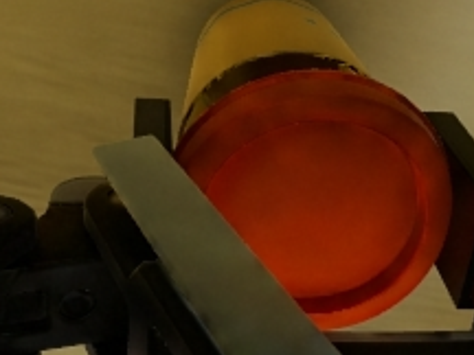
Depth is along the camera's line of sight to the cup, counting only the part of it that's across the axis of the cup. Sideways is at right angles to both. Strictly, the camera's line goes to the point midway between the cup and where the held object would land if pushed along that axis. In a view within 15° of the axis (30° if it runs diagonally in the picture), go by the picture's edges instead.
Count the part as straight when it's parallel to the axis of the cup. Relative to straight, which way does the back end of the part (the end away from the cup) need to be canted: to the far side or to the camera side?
Camera side
